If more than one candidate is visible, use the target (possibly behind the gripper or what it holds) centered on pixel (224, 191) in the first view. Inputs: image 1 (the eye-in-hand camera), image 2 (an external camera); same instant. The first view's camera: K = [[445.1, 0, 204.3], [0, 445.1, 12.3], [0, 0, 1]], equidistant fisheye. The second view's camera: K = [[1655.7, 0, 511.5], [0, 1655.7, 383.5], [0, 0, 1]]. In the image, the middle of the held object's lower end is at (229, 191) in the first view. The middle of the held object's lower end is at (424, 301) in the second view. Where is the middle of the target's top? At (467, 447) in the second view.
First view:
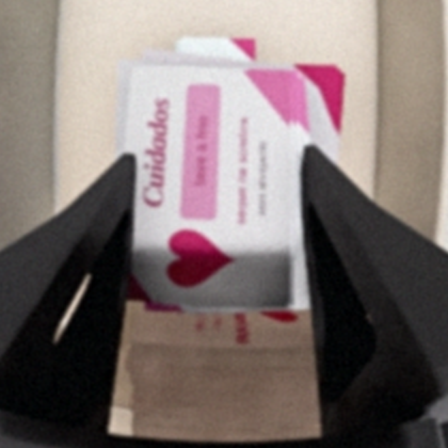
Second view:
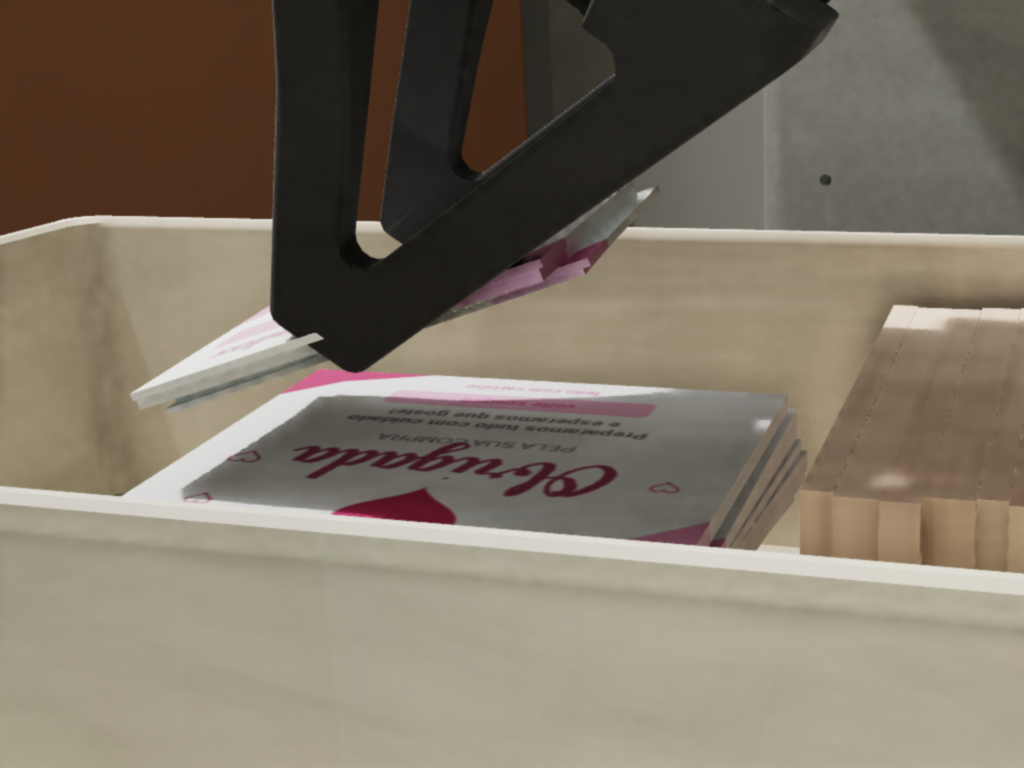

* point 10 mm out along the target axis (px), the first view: (224, 200)
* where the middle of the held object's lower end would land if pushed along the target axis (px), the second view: (434, 443)
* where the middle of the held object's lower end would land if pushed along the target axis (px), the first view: (227, 174)
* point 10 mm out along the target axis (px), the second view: (463, 382)
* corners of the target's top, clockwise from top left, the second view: (93, 512), (318, 366), (790, 391), (685, 566)
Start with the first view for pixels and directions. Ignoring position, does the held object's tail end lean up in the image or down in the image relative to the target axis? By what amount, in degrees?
up, 19°
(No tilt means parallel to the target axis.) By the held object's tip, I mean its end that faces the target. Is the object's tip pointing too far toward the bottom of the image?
Yes
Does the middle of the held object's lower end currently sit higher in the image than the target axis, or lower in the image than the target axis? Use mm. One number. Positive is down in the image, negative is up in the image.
-5.7
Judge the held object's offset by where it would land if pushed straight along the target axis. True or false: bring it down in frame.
True
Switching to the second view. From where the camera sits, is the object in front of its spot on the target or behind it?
behind
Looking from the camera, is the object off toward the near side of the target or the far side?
Far side
